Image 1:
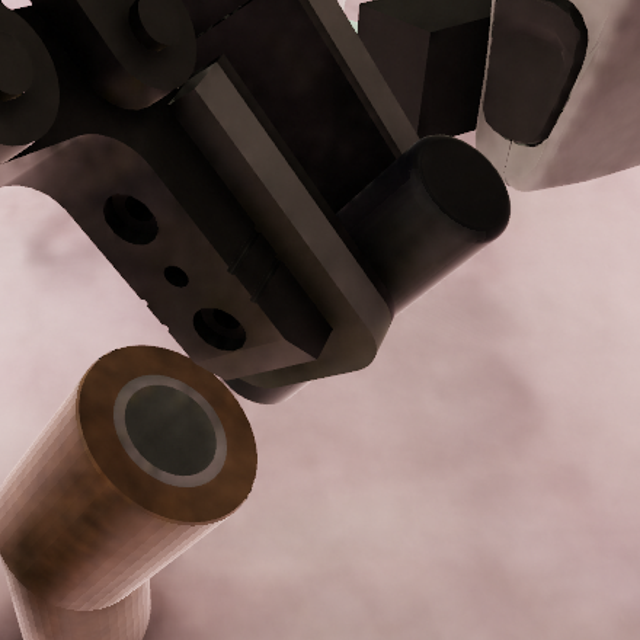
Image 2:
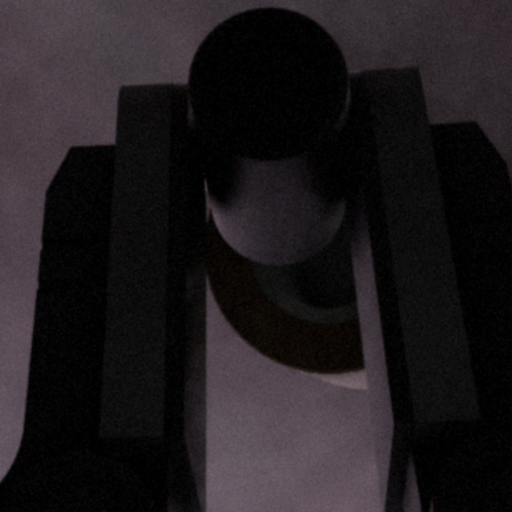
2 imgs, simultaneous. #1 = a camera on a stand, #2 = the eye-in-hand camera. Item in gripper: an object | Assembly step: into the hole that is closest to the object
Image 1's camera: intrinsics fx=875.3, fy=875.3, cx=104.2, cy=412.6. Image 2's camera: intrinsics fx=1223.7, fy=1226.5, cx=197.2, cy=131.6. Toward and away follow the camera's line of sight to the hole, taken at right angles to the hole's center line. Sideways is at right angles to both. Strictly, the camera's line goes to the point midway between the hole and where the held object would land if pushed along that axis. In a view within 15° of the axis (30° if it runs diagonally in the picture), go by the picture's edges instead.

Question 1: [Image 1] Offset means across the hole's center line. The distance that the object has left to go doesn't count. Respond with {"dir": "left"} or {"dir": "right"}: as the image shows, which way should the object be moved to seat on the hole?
{"dir": "left"}
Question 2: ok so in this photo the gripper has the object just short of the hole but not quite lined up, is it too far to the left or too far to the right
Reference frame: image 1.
too far to the right
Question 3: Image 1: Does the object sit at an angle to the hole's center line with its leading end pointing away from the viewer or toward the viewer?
Away
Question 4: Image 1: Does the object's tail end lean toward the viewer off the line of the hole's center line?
Yes
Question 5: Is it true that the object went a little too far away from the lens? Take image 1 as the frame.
Yes
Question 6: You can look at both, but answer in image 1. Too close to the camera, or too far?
Too far.
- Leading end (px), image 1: x=256, y=356
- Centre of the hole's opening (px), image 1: x=171, y=429
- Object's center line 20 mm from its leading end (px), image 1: x=335, y=290
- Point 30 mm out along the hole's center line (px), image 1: x=273, y=325
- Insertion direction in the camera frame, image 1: [-0.42, 0.50, 0.76]
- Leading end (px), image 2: x=277, y=199
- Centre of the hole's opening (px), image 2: x=327, y=242
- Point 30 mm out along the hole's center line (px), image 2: x=287, y=199
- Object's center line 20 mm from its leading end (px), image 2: x=274, y=153
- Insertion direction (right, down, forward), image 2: [0.24, 0.24, 0.94]
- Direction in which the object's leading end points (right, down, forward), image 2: [0.08, 0.28, 0.96]
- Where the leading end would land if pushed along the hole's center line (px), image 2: x=307, y=230
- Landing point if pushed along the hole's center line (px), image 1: x=186, y=426
